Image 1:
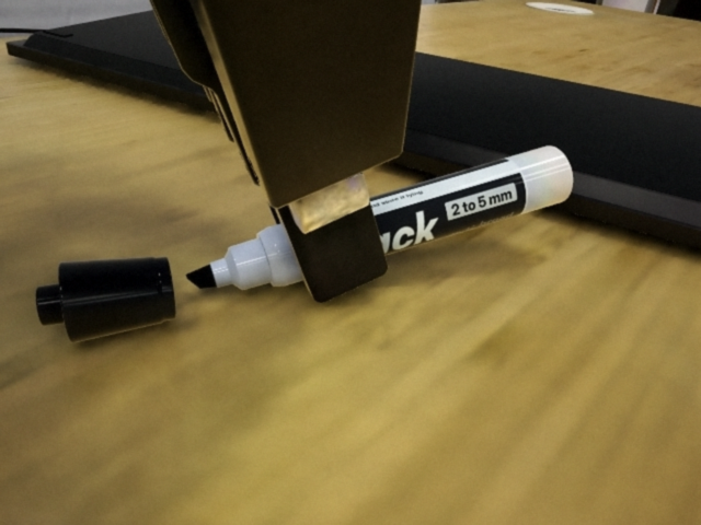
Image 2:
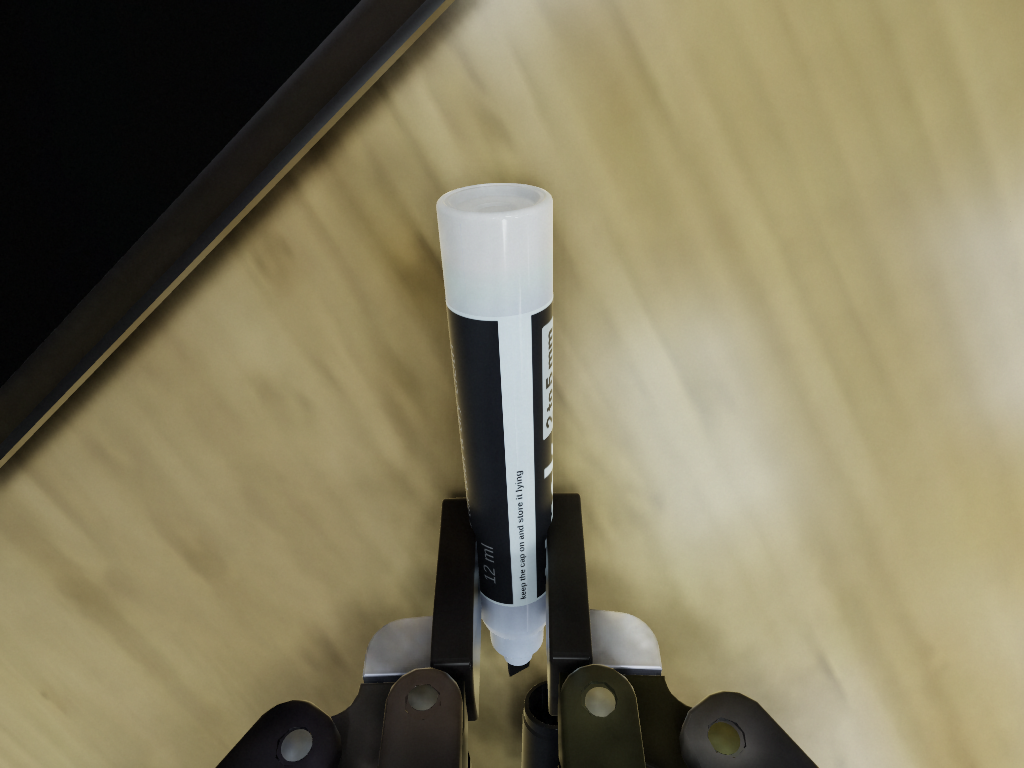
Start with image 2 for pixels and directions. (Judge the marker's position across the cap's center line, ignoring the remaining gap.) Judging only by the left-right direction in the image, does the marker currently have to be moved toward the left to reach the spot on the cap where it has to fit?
No

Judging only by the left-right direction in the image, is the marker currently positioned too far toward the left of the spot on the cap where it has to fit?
Yes

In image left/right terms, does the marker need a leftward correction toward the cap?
No

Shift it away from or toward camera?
Toward

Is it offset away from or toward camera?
Away

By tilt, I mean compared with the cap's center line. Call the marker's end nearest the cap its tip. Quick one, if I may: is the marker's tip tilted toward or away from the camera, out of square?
Away

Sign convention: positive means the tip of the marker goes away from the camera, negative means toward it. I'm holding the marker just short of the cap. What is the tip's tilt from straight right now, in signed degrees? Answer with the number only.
11

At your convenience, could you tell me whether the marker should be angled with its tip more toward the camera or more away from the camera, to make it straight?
Toward
